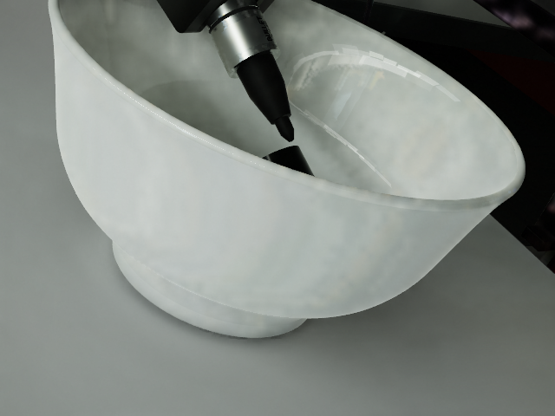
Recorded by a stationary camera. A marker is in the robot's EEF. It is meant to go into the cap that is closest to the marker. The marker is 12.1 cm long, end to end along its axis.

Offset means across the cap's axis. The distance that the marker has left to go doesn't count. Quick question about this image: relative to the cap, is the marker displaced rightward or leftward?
It's displaced rightward.
